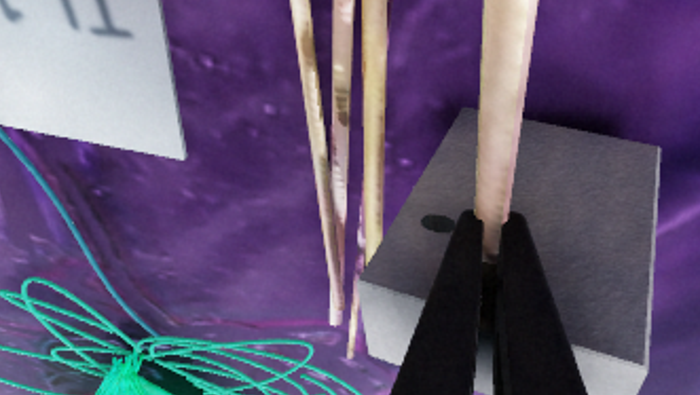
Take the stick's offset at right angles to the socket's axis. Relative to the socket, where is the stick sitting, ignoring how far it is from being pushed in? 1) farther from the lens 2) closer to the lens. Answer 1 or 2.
2

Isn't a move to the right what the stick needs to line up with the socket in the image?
No

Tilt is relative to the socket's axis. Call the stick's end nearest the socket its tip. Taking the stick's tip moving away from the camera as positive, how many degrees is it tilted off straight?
19°
